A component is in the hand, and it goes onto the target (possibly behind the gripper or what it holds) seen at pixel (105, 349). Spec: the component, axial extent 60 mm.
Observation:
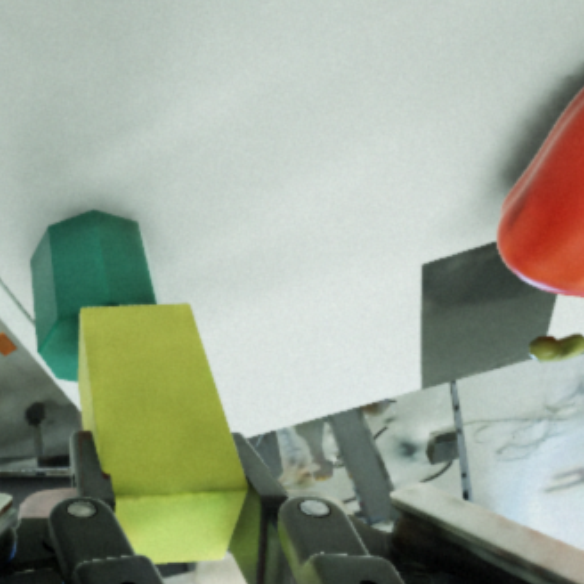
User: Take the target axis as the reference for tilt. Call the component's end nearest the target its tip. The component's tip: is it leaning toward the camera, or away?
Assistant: away
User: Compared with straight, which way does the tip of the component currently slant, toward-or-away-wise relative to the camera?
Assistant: Away from the camera
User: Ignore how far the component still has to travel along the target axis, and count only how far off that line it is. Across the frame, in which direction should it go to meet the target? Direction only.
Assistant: left
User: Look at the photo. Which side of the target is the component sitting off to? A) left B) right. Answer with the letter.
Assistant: B
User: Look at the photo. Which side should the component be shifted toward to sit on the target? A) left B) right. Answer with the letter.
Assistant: A
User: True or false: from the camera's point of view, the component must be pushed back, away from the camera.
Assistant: True
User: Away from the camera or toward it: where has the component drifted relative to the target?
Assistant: Toward it
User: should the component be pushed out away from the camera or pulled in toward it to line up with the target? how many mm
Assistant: pushed out away from the camera, 5.8 mm
